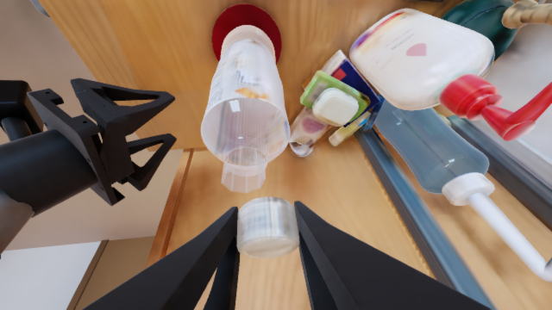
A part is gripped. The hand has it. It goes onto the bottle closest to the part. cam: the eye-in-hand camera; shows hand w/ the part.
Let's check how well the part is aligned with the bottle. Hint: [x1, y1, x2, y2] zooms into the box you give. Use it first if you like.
[180, 140, 320, 280]
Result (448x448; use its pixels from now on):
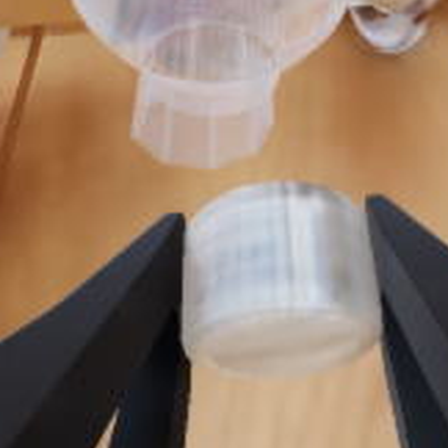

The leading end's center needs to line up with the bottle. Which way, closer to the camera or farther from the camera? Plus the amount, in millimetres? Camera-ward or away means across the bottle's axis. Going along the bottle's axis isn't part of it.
closer, 6.0 mm

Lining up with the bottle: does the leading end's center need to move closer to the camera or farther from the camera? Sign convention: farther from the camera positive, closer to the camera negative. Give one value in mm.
-6.0

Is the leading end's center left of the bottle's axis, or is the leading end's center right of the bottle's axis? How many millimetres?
right, 12.1 mm

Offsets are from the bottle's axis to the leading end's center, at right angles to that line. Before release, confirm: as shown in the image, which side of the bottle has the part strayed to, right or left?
Right

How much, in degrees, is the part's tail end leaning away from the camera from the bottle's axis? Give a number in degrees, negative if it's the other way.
0

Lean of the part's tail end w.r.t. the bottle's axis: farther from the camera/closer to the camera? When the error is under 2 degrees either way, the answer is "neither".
neither
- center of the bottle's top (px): (202, 130)
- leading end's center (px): (277, 225)
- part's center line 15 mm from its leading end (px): (282, 317)
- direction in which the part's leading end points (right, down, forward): [-0.09, -0.71, 0.70]
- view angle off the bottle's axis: 53 degrees
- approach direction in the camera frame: [-0.08, -0.71, 0.70]
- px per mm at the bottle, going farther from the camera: 3.6
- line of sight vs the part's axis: 60 degrees
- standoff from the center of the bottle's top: 15.0 mm
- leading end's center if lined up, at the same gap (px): (199, 208)
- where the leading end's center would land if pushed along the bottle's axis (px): (272, 149)
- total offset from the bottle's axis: 13.5 mm
